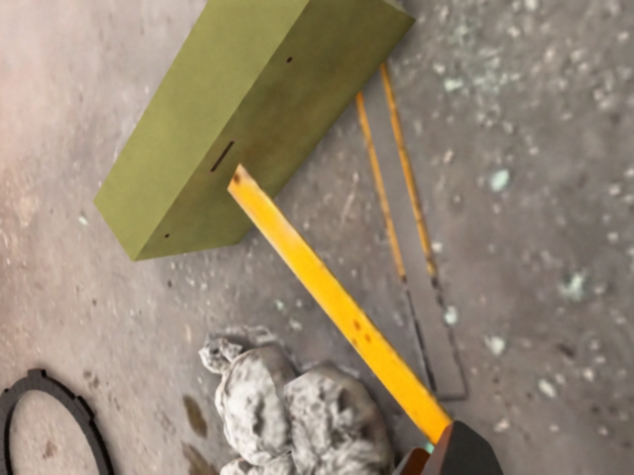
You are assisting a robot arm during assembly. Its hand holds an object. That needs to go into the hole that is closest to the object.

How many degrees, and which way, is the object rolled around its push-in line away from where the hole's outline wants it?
14° counterclockwise.

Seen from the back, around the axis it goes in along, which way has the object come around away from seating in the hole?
Counterclockwise

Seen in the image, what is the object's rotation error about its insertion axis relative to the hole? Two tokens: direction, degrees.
anticlockwise 14

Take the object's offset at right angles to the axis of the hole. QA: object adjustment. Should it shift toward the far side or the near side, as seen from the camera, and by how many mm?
Near side, 4.6 mm

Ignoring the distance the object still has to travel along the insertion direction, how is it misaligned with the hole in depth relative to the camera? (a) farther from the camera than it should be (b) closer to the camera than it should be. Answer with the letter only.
a

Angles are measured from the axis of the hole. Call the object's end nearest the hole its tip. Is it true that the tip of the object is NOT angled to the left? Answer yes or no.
no
